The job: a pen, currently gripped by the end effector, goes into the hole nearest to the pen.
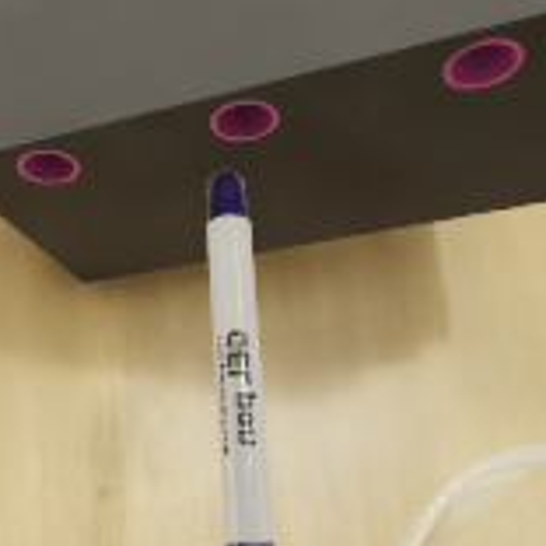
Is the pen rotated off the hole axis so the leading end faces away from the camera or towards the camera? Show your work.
If it were straight, the pen would be seen about 60° from end-on
It's seen about 58° from end-on
Its back end leans 60 - 58 = 2° towards the camera, so its leading end points away from the camera
Answer: Away
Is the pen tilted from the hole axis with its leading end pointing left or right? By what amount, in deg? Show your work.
Leading end at (225, 174)
50 mm back along its center line: (236, 364)
If it were straight, that would be at (233, 366)
The difference has a component of 3.2 px right
At about 4.37 px/mm, that's 3.2 / 4.37 = 0.7 mm
Its back end leans asin(0.7 / 50) = 1° that way, so its leading end points left
Answer: Left, 1°
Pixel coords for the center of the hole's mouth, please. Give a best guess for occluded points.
(244, 121)
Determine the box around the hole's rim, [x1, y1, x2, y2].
[215, 104, 273, 137]
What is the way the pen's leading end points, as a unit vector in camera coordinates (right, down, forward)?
[-0.02, -0.95, 0.30]
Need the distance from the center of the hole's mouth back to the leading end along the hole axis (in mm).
13.8 mm
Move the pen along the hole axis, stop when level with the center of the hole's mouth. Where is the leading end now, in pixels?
(223, 125)
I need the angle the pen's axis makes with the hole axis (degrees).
2°
